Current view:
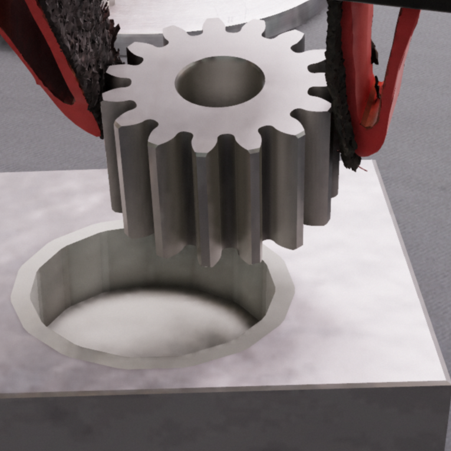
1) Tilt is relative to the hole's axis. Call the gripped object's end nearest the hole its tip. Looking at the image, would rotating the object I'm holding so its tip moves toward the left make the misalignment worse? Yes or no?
No

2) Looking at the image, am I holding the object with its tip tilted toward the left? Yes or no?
No

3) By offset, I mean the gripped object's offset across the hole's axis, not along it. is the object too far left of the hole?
no

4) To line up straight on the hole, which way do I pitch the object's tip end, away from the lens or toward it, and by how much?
Toward the lens, 10°

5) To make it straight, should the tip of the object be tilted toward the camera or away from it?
The tip should be tilted 10° toward the camera.

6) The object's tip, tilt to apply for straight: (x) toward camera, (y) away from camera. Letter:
x
